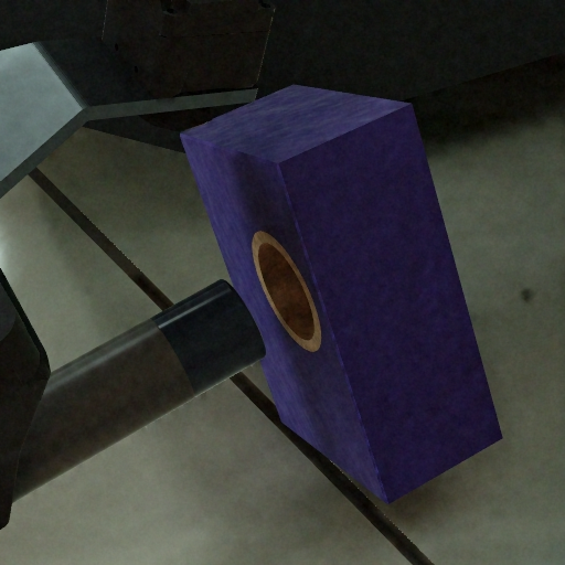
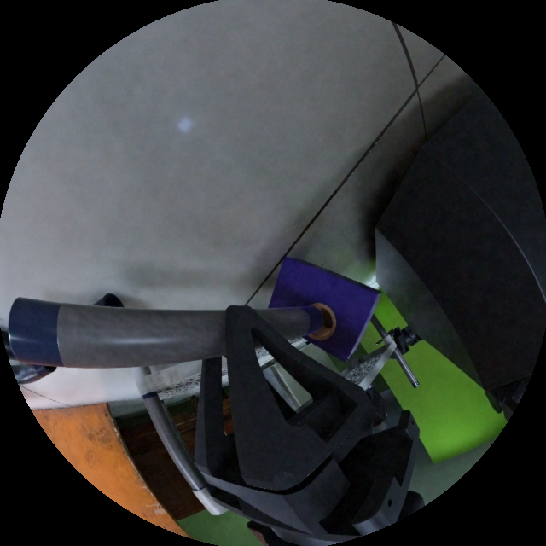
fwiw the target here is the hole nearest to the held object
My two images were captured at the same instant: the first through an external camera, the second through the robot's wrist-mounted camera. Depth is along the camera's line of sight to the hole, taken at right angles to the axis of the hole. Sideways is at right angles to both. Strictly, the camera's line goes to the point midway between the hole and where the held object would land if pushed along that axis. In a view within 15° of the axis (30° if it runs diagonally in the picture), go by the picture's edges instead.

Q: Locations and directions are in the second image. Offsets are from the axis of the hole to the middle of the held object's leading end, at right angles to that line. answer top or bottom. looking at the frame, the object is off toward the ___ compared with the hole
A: top
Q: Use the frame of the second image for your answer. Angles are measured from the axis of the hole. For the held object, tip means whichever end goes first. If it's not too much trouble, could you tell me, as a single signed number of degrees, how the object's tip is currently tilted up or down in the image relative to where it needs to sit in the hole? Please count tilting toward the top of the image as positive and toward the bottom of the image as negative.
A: -5°
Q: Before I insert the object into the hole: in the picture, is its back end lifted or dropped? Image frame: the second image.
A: Lifted
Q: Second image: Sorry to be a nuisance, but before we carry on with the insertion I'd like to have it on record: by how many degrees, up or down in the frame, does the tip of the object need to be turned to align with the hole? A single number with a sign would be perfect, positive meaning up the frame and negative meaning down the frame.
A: +5°
